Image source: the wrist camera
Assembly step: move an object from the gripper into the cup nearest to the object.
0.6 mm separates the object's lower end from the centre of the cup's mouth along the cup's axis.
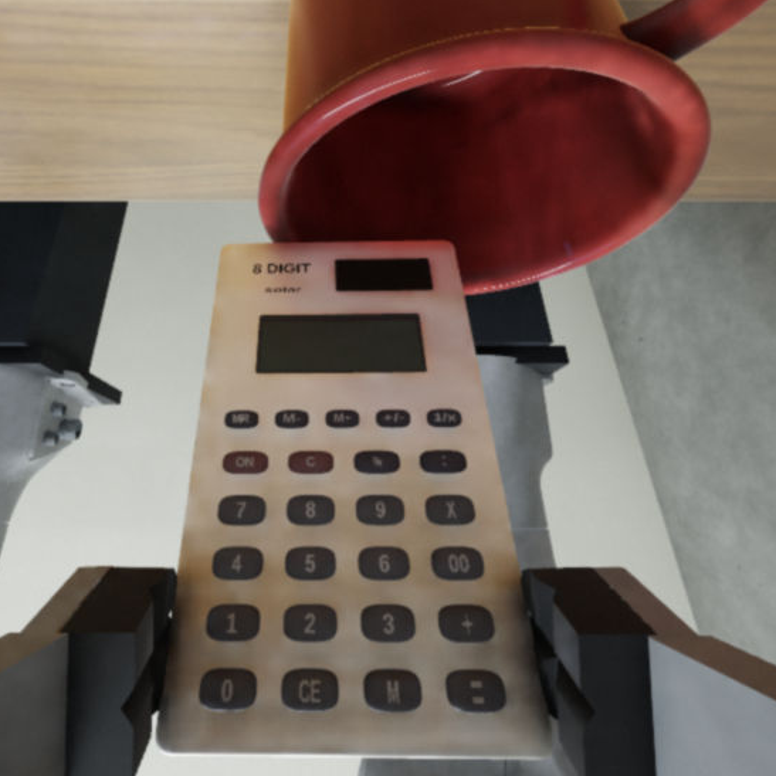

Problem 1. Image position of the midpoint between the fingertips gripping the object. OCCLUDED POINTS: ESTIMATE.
(347, 608)

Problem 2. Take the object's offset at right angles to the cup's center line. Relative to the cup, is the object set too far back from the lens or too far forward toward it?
Too far back from the lens, 5.7 mm.

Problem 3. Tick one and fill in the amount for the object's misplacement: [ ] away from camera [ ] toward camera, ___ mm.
Away from camera, 5.7 mm

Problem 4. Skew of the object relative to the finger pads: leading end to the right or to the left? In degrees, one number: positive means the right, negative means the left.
1.3

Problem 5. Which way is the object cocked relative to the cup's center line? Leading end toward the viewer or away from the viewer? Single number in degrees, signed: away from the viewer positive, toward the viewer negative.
6.3

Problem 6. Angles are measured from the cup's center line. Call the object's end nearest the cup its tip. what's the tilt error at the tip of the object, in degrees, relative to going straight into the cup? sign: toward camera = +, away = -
-6.3°

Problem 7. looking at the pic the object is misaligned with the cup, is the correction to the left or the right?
to the right

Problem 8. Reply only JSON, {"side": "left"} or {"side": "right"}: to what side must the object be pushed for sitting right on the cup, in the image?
{"side": "right"}

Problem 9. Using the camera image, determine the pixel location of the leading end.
(338, 246)

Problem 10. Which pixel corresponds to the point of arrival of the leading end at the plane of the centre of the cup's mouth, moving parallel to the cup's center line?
(338, 244)

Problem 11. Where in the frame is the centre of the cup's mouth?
(461, 220)

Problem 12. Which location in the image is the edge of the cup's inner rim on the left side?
(282, 237)
